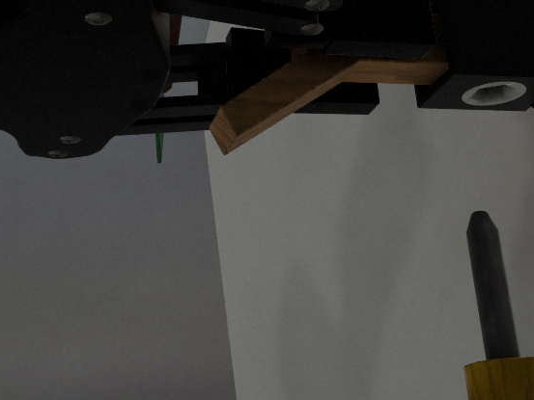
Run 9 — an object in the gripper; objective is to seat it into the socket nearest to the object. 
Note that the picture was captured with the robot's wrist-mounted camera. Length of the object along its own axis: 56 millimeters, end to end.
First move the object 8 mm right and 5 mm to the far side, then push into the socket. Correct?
Yes. It's already straight, so go ahead.
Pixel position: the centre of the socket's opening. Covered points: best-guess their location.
[493, 93]
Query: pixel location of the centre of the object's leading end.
[479, 212]
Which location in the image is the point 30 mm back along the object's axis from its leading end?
[505, 372]
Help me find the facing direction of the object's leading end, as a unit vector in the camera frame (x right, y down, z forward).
[-0.06, -0.86, 0.50]
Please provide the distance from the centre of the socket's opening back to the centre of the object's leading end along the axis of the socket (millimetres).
26 mm
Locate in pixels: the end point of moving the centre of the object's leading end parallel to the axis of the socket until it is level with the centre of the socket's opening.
[457, 91]
